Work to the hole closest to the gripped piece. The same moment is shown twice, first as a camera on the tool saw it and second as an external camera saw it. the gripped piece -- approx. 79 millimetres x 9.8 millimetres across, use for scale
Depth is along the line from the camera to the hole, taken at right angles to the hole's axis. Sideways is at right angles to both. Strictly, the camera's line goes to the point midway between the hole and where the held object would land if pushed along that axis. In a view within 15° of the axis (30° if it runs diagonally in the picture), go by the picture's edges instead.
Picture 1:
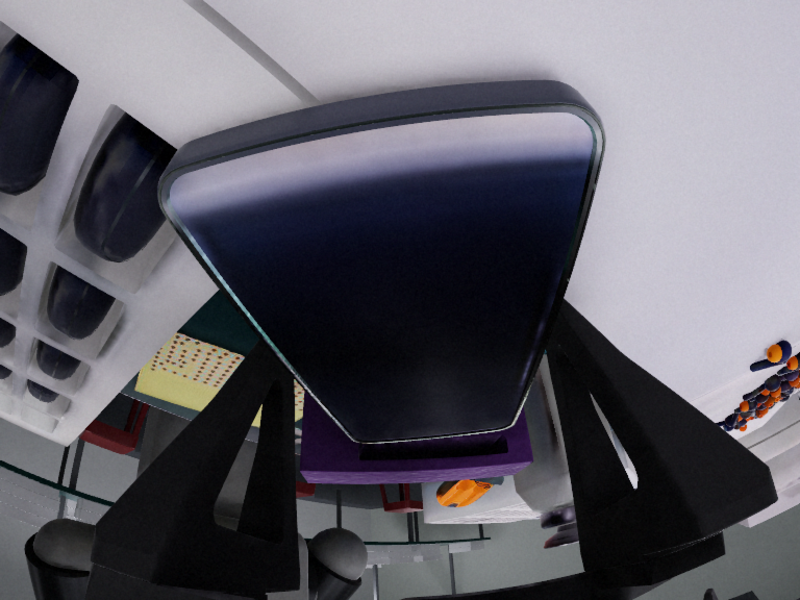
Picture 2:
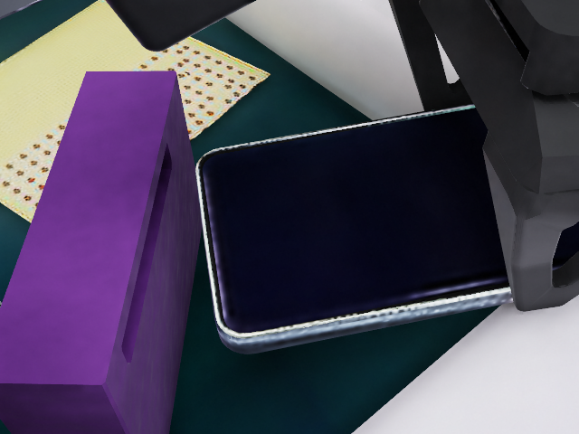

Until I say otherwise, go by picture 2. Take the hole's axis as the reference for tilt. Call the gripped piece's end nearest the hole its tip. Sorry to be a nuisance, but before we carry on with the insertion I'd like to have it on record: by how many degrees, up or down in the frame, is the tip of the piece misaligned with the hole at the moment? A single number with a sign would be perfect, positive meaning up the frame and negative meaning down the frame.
-11.1°

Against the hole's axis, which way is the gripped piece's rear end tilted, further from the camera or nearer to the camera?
Further

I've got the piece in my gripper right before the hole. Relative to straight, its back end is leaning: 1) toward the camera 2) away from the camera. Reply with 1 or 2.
2

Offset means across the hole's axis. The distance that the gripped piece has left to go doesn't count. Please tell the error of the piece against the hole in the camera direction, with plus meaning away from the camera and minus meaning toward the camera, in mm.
+5.9 mm

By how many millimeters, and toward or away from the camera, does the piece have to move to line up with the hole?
5.9 mm toward the camera.

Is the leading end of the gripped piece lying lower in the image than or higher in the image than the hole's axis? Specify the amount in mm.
0.7 mm lower
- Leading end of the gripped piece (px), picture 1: (433, 430)
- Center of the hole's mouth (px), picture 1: (435, 448)
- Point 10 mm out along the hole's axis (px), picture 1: (438, 443)
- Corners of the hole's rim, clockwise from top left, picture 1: (358, 440), (505, 434), (508, 452), (358, 460)
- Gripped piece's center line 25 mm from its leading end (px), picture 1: (429, 414)
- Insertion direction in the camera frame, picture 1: [-0.08, 0.61, 0.79]
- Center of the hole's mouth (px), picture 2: (150, 244)
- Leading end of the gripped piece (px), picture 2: (205, 246)
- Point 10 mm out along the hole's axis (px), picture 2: (182, 244)
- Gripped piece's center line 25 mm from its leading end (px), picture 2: (283, 232)
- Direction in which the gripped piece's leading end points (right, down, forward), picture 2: [-0.98, 0.18, -0.06]
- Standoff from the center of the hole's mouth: 16.1 mm
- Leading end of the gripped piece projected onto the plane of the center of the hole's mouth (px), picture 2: (155, 246)
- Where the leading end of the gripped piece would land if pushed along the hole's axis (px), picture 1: (428, 439)

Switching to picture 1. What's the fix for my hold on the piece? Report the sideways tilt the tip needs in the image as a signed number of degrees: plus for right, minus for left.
-9.8°

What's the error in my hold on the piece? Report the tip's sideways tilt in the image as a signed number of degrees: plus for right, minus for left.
9.8°

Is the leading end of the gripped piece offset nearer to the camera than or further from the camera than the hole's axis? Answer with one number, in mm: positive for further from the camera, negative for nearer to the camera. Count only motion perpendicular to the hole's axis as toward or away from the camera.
2.7
